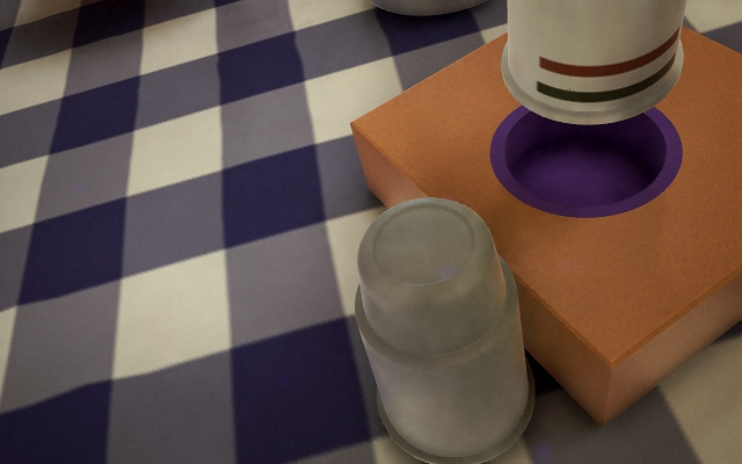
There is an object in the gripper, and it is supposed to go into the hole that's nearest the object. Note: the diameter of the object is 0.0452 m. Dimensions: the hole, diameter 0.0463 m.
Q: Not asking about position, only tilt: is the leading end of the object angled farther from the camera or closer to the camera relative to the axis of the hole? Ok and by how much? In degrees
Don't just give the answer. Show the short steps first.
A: Leading end at [588, 64]
10 mm back along its center line: [591, 34]
If it were straight, that would be at [590, 31]
The difference has a component of 2.0 px closer to the camera
At about 2.39 px/mm, that's 2.0 / 2.39 = 0.8 mm
Its upper end leans asin(0.8 / 10) = 5° that way, so its leading end points farther from the camera
=> 5 degrees farther
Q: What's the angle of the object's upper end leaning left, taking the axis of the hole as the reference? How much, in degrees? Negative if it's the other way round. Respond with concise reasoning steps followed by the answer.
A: Leading end at [588, 64]
10 mm back along its center line: [591, 34]
If it were straight, that would be at [590, 31]
The difference has a component of 0.5 px right
At about 4.16 px/mm, that's 0.5 / 4.16 = 0.1 mm
Its upper end leans asin(0.1 / 10) = 1° that way, so its leading end points left
=> -1
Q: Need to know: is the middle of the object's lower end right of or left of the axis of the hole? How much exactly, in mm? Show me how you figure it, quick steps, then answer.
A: Leading end at [588, 64], hole at [582, 147]
Gap along the axis ≈ 31.0 mm
Pushed straight in, it lands at [583, 149]
Its miss has a component of 0.7 px right
Scale that way ≈ 3.5 px/mm
Offset = 0.7 / 3.5 = 0.2 mm
=> 0.2 mm right
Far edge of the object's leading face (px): [592, 8]
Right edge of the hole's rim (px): [666, 149]
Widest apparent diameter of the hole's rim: 162 px
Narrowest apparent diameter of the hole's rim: 109 px
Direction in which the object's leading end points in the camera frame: [0.20, 0.56, 0.80]
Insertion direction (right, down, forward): [0.19, 0.63, 0.75]
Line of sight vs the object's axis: 47 degrees
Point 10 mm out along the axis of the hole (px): [584, 122]
